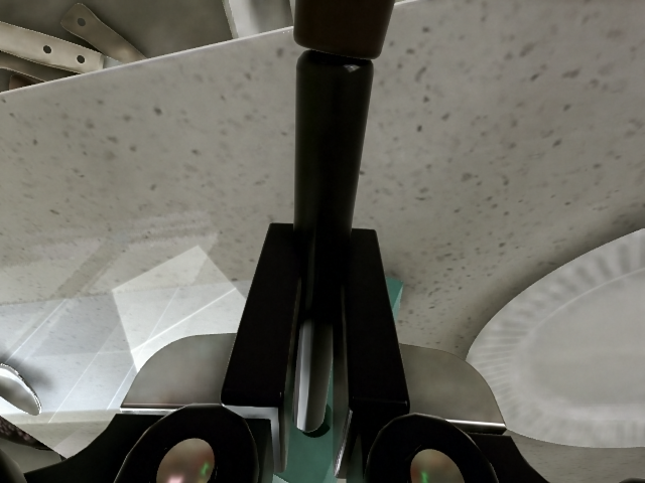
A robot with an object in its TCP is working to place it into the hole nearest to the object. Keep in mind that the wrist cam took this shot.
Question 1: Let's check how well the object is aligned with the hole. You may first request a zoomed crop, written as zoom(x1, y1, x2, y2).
zoom(220, 293, 410, 483)
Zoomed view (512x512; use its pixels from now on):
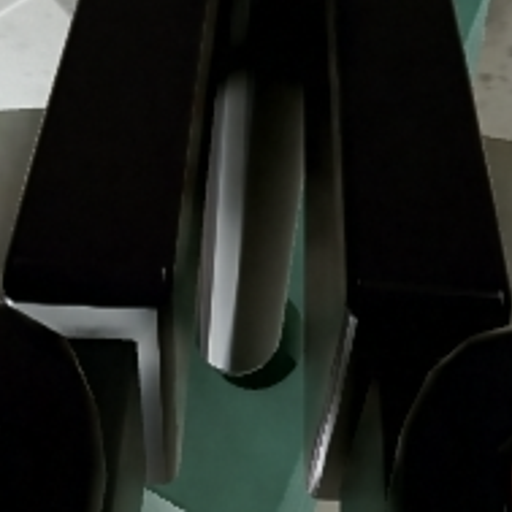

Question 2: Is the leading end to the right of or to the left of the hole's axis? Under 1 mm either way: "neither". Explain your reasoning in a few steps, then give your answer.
Leading end at (236, 333), hole at (255, 335)
Gap along the axis ≈ 13.8 mm
Pushed straight in, it lands at (240, 385)
Its miss has a component of 18.3 px to the left
Scale that way ≈ 7.61 px/mm
Offset = 18.3 / 7.61 = 2.4 mm
Answer: Left

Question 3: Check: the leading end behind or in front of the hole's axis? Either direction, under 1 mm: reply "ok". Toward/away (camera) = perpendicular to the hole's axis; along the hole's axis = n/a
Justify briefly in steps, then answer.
Leading end at (236, 333), hole at (255, 335)
Gap along the axis ≈ 13.8 mm
Pushed straight in, it lands at (240, 385)
Its miss has a component of 47.5 px toward the viewer
Scale that way ≈ 7.99 px/mm
Offset = 47.5 / 7.99 = 5.9 mm
Answer: In front

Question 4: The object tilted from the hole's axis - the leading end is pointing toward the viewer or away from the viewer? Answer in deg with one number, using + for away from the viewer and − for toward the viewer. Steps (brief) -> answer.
If it were straight, the object would be seen about 25° from end-on
It's seen about 24° from end-on
Its tail end leans 25 - 24 = 1° toward the viewer, so its leading end points away from the viewer
Answer: 1
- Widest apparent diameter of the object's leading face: 90 px
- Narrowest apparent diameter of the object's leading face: 86 px
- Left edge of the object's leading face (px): (192, 336)
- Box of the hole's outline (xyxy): [205, 286, 305, 389]
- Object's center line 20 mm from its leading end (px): (242, 244)
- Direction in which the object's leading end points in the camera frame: [-0.06, 0.80, 0.60]
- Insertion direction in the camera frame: [0.01, 0.81, 0.59]
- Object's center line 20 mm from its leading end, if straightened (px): (228, 241)
